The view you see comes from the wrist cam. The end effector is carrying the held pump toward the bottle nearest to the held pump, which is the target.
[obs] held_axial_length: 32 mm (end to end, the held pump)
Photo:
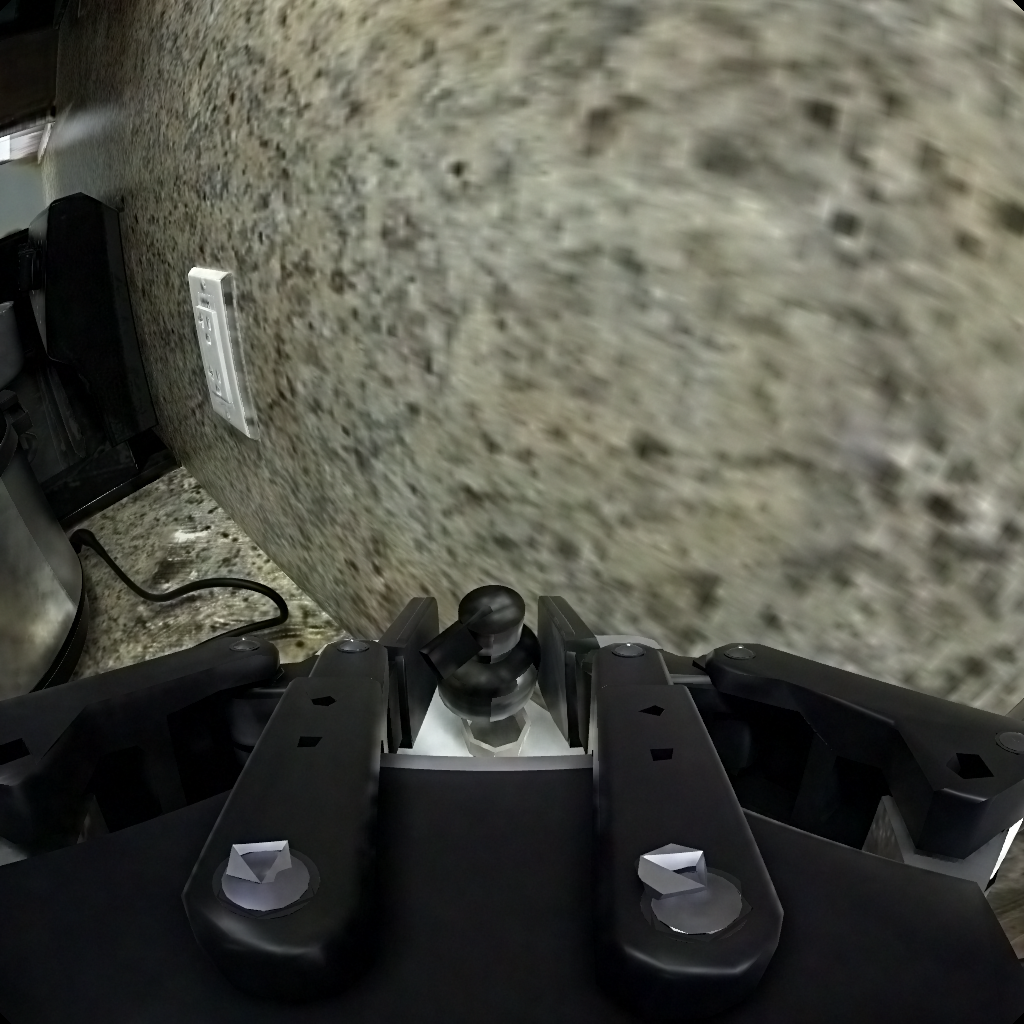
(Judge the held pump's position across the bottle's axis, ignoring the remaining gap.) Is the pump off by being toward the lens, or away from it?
Away from the lens, 2 mm.
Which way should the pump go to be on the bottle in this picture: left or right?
right
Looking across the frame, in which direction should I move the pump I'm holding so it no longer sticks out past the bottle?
To the right.
